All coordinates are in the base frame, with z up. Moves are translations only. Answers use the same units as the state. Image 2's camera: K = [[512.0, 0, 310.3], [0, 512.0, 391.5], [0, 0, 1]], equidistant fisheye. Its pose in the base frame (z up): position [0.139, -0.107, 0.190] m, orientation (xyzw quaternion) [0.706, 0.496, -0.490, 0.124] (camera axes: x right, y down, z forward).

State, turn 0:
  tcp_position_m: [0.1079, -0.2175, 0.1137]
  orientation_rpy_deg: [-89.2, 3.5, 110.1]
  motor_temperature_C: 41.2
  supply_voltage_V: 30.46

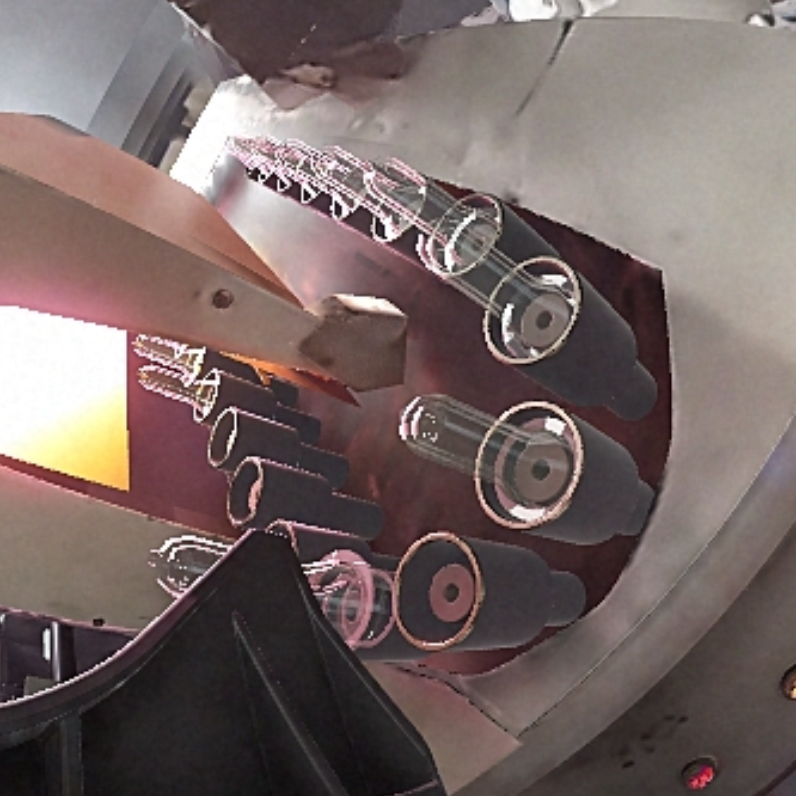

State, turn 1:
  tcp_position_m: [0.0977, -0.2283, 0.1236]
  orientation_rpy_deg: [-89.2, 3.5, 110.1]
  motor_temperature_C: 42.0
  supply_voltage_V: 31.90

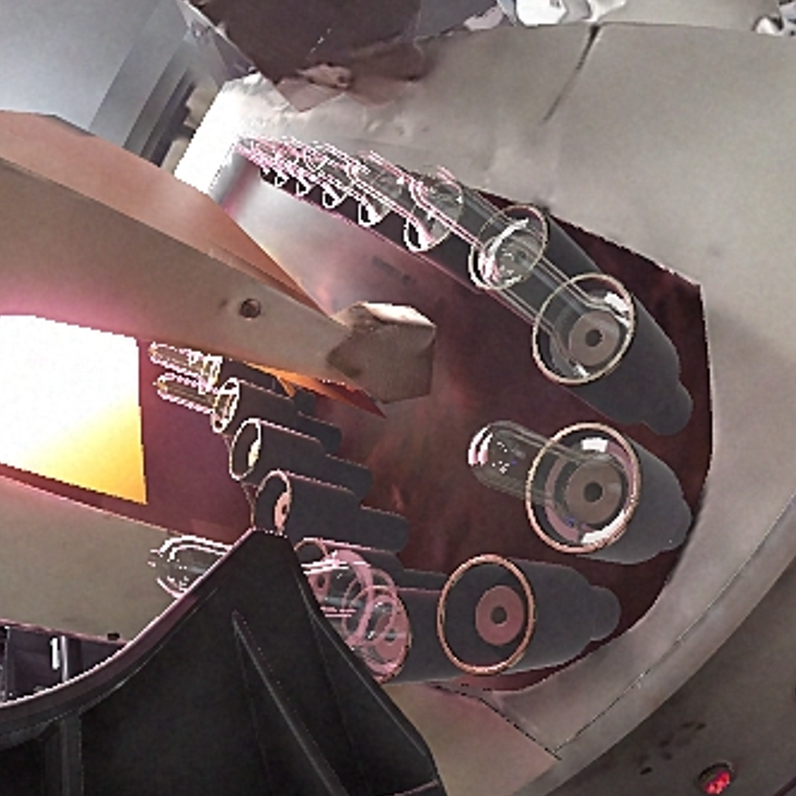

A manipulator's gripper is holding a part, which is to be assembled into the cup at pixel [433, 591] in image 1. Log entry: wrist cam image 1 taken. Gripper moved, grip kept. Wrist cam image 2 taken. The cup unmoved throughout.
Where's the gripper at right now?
[0.0977, -0.2283, 0.1236]

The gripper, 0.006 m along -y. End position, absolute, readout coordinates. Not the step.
[0.0977, -0.2343, 0.1236]

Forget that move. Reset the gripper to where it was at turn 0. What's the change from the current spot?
[0.0102, 0.0108, -0.0099]

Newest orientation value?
[-89.2, 3.5, 110.1]
